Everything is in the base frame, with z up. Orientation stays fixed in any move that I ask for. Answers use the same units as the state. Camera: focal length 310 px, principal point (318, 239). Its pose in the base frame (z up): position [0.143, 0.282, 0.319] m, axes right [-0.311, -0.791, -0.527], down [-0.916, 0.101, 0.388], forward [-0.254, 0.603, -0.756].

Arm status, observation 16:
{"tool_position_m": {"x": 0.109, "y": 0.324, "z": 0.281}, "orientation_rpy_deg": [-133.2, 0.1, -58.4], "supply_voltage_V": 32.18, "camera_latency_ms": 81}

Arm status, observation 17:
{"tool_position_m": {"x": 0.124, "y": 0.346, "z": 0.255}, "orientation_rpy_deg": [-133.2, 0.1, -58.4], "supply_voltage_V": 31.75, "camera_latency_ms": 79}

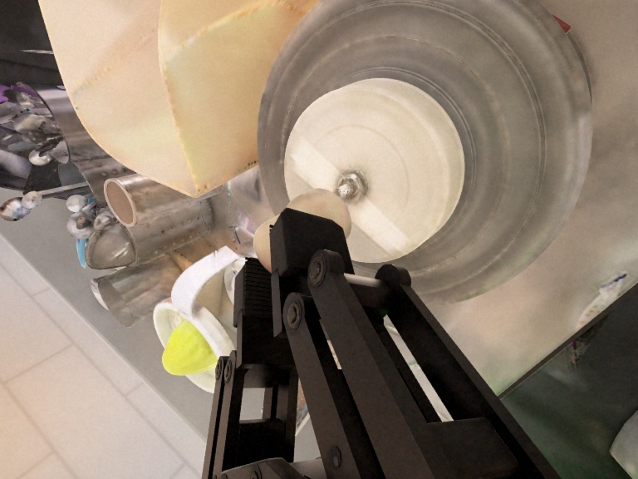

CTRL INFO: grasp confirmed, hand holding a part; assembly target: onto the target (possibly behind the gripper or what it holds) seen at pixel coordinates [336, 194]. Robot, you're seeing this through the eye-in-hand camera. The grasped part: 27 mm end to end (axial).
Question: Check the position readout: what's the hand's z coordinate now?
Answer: 0.255 m
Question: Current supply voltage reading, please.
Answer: 31.75 V
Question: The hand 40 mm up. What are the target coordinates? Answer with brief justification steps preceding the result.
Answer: Now at {"x": 0.124, "y": 0.346, "z": 0.255}
Move by {"x": 0.000, "y": 0.000, "z": 0.040}
x: 0.124 + 0.000 = 0.124
y: 0.346 + 0.000 = 0.346
z: 0.255 + 0.040 = 0.295
Final answer: {"x": 0.124, "y": 0.346, "z": 0.295}
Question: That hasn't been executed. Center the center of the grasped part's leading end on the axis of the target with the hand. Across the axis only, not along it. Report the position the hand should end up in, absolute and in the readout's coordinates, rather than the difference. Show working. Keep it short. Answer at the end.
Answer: Now at {"x": 0.124, "y": 0.346, "z": 0.255}
Move by {"x": 0.002, "y": 0.011, "z": 0.000}
x: 0.124 + 0.002 = 0.126
y: 0.346 + 0.011 = 0.357
z: 0.255 + 0.000 = 0.255
Final answer: {"x": 0.126, "y": 0.357, "z": 0.255}
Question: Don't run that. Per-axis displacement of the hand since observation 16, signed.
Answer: {"x": 0.015, "y": 0.022, "z": -0.026}
